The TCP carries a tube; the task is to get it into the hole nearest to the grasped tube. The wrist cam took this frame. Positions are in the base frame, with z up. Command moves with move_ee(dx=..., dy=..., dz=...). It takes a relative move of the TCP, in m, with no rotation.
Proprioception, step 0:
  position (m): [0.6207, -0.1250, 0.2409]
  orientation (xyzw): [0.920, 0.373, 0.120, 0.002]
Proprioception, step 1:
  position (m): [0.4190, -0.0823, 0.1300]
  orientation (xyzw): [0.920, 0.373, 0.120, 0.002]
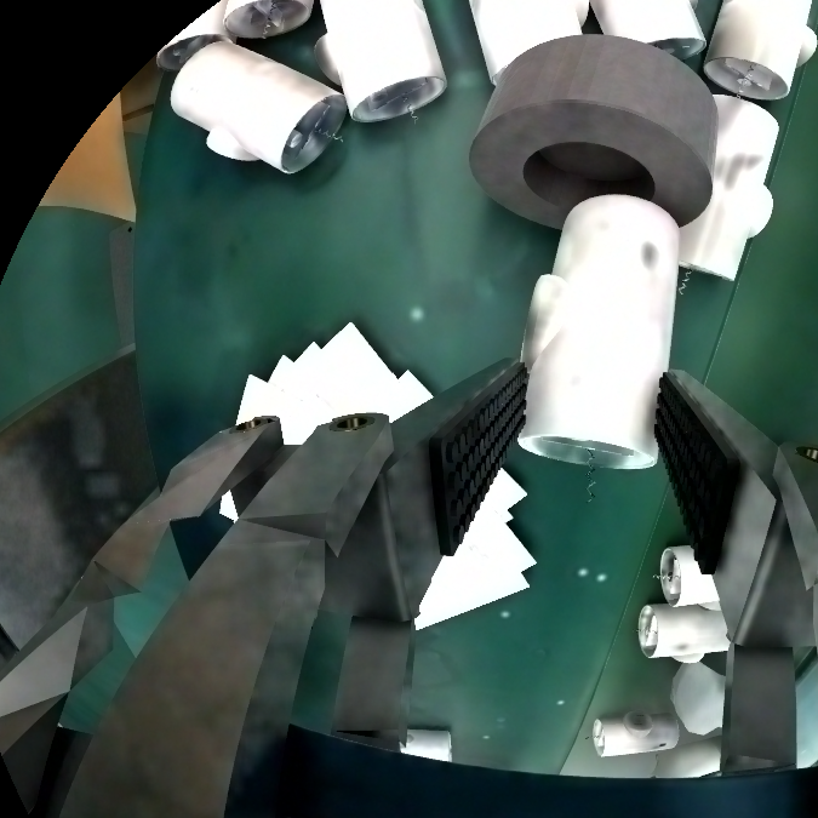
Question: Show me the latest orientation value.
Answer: [0.920, 0.373, 0.120, 0.002]
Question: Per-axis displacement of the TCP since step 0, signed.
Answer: [-0.2017, 0.0427, -0.1109]
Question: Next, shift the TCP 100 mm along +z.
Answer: move_ee(dx=0.0000, dy=0.0000, dz=0.1000)
